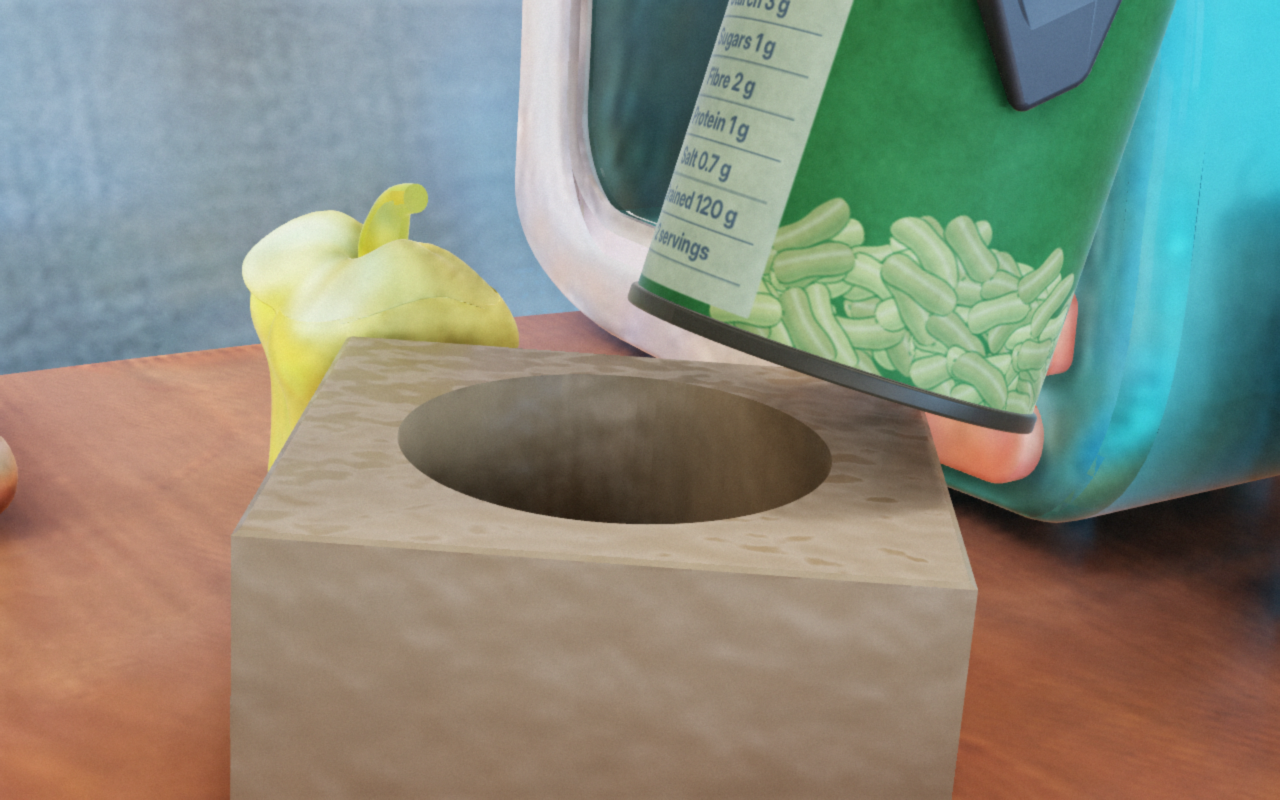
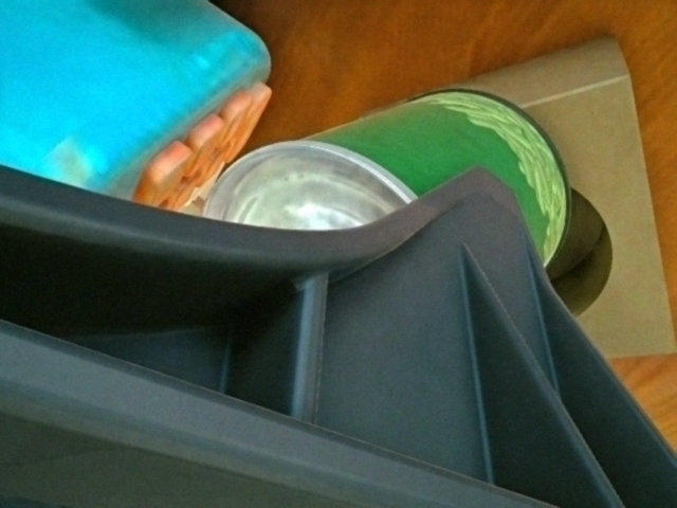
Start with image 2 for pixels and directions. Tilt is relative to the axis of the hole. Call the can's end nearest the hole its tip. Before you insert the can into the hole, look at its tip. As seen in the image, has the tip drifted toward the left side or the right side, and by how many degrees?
The right side, 16.2 degrees
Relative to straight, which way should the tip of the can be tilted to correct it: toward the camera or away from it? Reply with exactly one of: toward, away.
toward
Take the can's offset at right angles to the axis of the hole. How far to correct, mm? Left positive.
-18.2 mm
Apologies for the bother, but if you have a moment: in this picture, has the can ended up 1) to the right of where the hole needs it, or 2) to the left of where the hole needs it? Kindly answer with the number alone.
2
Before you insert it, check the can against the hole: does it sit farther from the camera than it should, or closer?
Closer
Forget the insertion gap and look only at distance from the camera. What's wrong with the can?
Too close to the camera.
